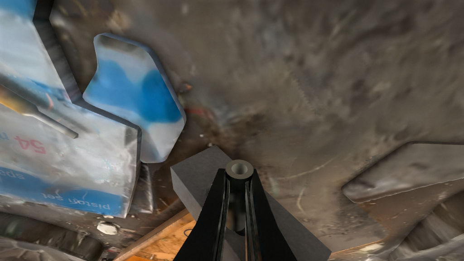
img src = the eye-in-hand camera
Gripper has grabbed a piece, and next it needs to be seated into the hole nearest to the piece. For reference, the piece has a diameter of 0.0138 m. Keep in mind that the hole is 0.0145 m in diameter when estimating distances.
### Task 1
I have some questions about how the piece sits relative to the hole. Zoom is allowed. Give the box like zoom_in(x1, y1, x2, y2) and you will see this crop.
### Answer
zoom_in(180, 151, 290, 261)
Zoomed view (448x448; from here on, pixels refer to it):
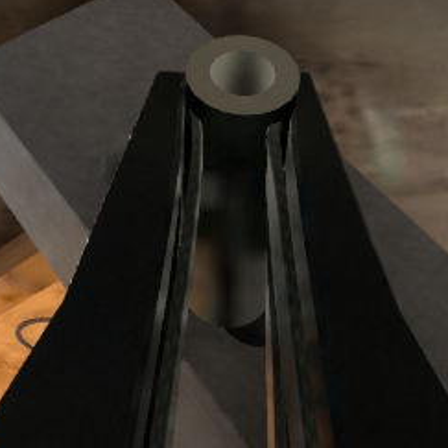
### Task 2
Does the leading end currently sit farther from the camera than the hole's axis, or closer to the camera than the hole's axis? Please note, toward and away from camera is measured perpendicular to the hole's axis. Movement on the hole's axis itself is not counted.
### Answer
closer
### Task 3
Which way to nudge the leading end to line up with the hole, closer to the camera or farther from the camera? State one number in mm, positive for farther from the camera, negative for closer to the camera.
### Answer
6.1
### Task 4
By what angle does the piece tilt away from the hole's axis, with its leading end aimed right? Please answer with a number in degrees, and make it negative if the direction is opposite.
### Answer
7
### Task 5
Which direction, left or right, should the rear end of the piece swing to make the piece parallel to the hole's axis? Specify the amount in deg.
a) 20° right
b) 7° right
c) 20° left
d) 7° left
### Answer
b
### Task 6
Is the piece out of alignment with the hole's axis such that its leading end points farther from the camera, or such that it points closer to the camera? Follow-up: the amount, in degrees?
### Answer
closer, 6°
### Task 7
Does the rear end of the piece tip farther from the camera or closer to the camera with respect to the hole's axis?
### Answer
farther
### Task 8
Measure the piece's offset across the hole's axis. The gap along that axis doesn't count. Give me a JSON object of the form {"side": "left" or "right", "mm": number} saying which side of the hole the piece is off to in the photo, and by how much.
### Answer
{"side": "left", "mm": 5.2}
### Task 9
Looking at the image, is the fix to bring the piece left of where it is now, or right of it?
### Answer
The fix is to bring it right.
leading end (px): (227, 281)
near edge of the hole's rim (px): (243, 343)
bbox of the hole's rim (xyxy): [213, 257, 298, 346]
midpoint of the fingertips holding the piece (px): (238, 110)
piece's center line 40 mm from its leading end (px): (241, 84)
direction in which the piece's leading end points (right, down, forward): [-0.03, 0.86, 0.51]
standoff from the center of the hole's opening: 14.4 mm
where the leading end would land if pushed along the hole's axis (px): (215, 323)
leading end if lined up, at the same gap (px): (270, 257)
